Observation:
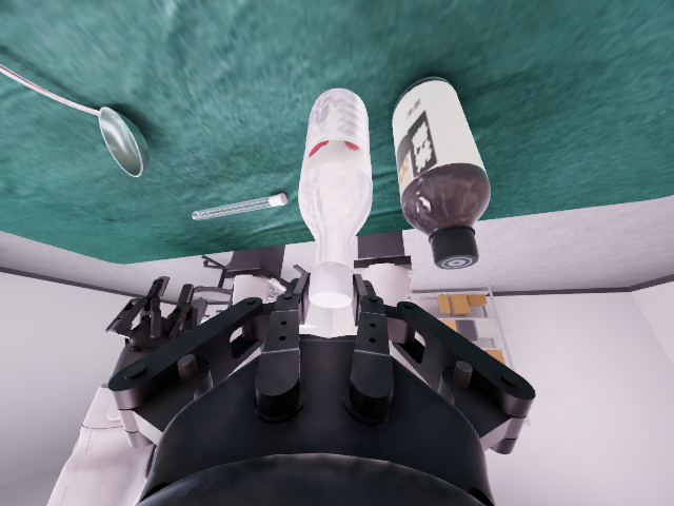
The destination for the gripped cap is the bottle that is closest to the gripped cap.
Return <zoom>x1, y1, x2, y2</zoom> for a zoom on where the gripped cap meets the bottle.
<zoom>270, 230, 380, 340</zoom>
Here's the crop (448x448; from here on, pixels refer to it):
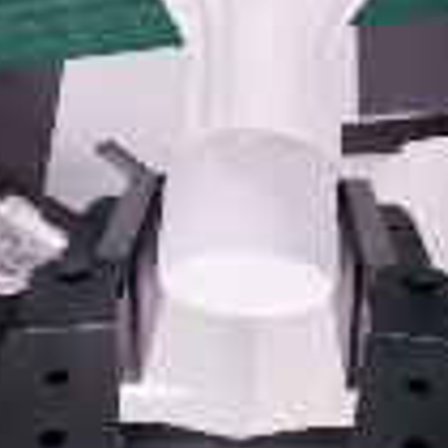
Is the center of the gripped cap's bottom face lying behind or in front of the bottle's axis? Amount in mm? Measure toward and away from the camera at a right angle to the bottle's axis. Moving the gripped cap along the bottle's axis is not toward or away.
Can't tell exactly from this view: somewhere between 4.0 mm in front and 6.0 mm behind. I'd look again from closer, or from another side.
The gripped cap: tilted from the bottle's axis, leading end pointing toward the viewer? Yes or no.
no
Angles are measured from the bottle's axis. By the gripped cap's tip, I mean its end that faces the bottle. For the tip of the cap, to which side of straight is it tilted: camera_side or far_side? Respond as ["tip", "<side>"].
["tip", "far_side"]
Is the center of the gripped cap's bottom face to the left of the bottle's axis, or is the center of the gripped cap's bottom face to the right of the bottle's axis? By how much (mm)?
left, 0.2 mm
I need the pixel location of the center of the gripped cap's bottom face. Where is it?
(252, 176)
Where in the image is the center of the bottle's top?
(254, 150)
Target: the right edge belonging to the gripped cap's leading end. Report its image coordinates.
(343, 179)
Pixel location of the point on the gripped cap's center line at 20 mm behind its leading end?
(247, 276)
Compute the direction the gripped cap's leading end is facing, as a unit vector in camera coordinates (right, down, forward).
[0.02, -0.82, 0.57]
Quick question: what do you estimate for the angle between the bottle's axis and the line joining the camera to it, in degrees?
69 deg
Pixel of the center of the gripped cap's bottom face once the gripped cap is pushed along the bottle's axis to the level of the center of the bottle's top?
(253, 150)
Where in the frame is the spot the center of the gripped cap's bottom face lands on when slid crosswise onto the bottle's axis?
(253, 176)
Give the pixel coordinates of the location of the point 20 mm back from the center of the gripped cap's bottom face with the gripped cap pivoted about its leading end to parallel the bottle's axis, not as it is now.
(247, 282)
